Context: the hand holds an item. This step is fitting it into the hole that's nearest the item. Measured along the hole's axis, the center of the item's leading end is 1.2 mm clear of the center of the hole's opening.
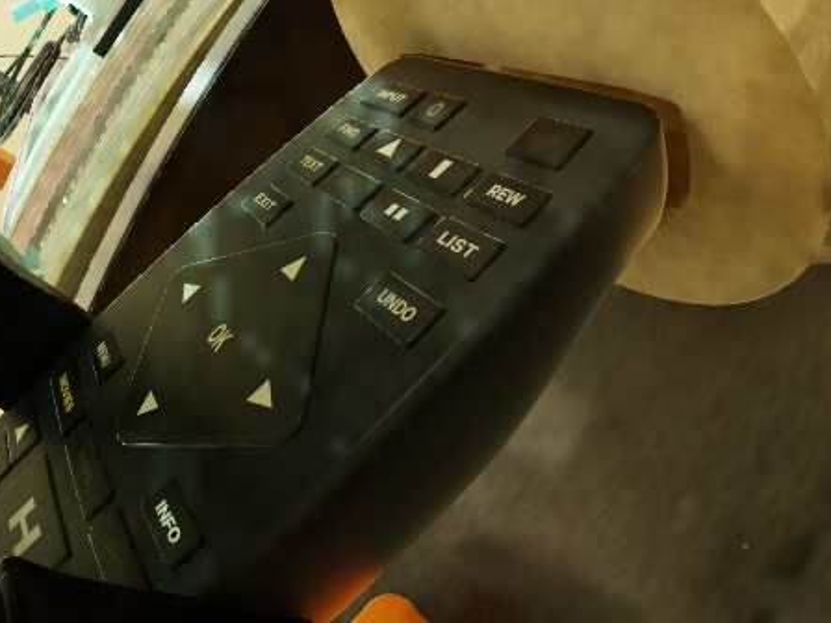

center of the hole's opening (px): [532, 122]
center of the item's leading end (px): [529, 118]
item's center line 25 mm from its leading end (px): [412, 231]
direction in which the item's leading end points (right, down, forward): [0.66, -0.64, 0.38]
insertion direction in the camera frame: [0.62, -0.71, 0.33]
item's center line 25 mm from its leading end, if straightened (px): [421, 243]
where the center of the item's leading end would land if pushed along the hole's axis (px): [533, 113]
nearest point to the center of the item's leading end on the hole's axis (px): [527, 127]
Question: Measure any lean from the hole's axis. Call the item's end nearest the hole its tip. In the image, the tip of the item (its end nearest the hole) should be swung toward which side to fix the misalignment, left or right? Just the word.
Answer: left
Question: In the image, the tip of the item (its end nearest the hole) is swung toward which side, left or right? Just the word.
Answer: right
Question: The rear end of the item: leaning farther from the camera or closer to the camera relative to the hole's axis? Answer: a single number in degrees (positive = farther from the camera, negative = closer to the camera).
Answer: -3
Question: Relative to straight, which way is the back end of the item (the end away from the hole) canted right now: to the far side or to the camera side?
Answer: Camera side
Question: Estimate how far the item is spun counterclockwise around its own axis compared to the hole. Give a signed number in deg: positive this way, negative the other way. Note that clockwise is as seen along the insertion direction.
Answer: -2
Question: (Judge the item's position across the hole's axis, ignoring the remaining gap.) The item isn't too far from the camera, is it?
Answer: No, it isn't.
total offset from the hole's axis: 0.26 cm
